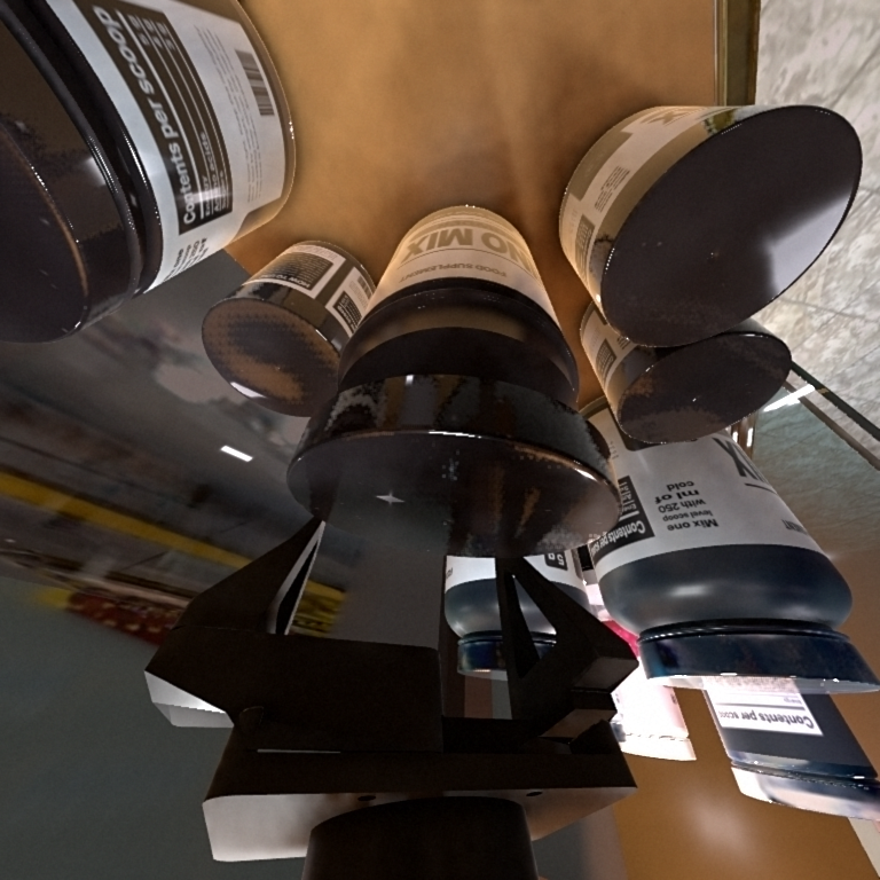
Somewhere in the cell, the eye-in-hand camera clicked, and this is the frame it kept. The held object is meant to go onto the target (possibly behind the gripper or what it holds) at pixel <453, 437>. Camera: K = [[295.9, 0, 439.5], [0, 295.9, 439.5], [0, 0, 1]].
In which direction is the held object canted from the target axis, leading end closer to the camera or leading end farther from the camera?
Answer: closer

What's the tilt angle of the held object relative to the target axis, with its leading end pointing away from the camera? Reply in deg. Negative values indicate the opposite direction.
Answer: -8

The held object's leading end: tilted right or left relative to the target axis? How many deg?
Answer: 2° right

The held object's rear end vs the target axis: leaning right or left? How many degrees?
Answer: 2° left
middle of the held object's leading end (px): (451, 478)
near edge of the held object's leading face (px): (455, 373)
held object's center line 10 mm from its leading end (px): (449, 499)
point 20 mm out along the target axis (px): (451, 471)
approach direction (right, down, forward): [0.07, -0.75, 0.66]
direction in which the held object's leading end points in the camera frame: [0.10, -0.83, 0.55]

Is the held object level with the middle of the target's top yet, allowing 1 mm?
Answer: no
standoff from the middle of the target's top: 24 mm
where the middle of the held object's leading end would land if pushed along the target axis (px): (453, 438)
